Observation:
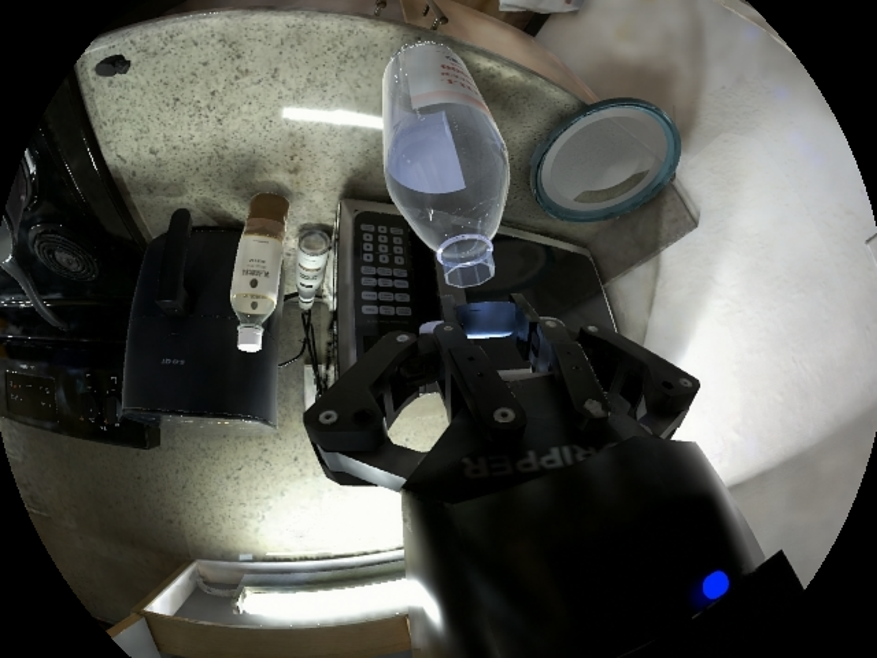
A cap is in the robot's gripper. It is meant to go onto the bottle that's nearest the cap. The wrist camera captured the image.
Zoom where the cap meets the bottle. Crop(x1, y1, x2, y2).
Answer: crop(400, 240, 540, 380)
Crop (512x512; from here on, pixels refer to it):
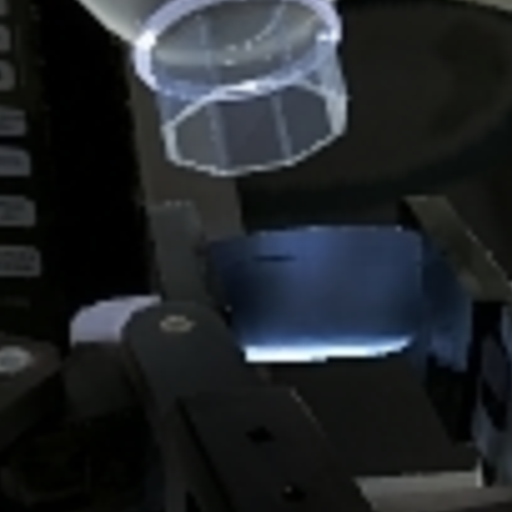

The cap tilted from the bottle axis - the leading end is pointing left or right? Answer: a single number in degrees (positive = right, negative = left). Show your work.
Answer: Leading end at (305, 241)
10 mm back along its center line: (310, 310)
If it were straight, that would be at (318, 306)
The difference has a component of 8.8 px left
At about 7.05 px/mm, that's 8.8 / 7.05 = 1.2 mm
Its tail end leans asin(1.2 / 10) = 7° that way, so its leading end points right
Final answer: 7

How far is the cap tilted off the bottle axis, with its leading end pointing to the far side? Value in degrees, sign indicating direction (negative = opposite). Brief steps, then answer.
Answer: If it were straight, the cap would be seen about 68° from end-on
It's seen about 83° from end-on
Its tail end leans 83 - 68 = 15° to the far side, so its leading end points to the near side
Final answer: -15

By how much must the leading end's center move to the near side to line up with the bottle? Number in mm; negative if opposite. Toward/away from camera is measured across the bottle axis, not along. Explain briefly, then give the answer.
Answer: Leading end at (305, 241), bottle at (256, 130)
Gap along the axis ≈ 13.0 mm
Pushed straight on, it lands at (289, 161)
Its miss has a component of 37.3 px to the far side
Scale that way ≈ 3.19 px/mm
Offset = 37.3 / 3.19 = 11.7 mm
Final answer: 11.7

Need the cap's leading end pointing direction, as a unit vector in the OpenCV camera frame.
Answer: [-0.05, -1.00, 0.06]
